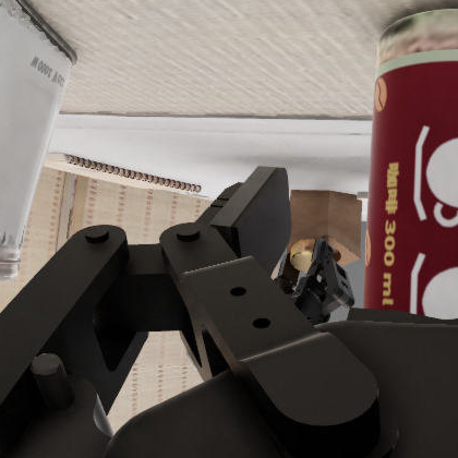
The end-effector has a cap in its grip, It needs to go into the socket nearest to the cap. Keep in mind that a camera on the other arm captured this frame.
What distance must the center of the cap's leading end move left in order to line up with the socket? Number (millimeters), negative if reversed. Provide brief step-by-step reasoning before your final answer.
Leading end at (309, 249), socket at (323, 255)
Gap along the axis ≈ 5.5 mm
Pushed straight in, it lands at (309, 245)
Its miss has a component of 14.1 px left
Scale that way ≈ 0.88 px/mm
Offset = 14.1 / 0.88 = 16.0 mm
So: -16.0

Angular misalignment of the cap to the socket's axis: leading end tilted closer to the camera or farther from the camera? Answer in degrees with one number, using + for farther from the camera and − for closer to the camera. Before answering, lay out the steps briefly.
If it were straight, the cap would be seen about 55° from end-on
It's seen about 52° from end-on
Its rear end leans 55 - 52 = 3° closer to the camera, so its leading end points farther from the camera
So: 3

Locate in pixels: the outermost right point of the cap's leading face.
(327, 250)

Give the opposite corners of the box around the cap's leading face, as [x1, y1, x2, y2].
[291, 238, 327, 260]

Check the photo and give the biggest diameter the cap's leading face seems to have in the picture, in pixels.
36 px

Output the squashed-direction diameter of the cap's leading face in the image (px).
22 px

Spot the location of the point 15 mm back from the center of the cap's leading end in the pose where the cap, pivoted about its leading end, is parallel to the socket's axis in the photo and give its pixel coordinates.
(308, 260)
